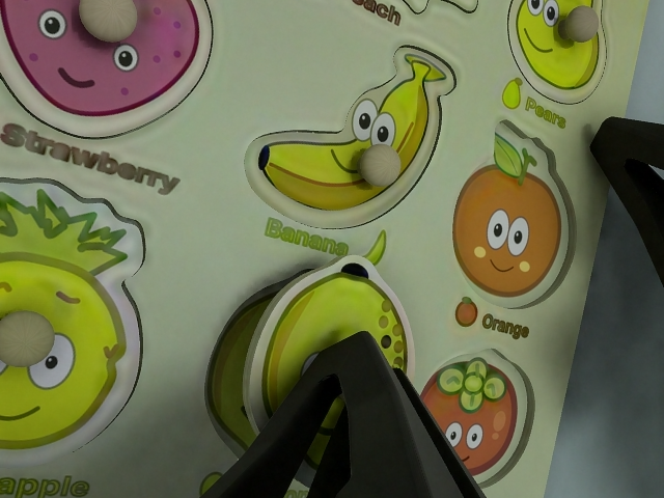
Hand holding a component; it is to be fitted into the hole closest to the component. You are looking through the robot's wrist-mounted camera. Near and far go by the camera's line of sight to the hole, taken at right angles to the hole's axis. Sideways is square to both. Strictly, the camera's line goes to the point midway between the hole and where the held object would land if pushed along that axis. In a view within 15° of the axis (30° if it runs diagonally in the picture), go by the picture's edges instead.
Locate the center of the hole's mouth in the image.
(292, 373)

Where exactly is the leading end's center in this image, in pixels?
(331, 369)

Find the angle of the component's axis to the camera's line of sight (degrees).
34°

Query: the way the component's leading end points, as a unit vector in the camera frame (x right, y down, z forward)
[-0.55, 0.02, 0.84]

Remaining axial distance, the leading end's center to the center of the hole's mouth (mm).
19.0 mm

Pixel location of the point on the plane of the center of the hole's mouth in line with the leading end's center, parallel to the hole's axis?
(298, 353)

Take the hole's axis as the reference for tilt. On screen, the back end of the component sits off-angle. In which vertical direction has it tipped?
Up

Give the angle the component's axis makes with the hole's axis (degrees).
6°
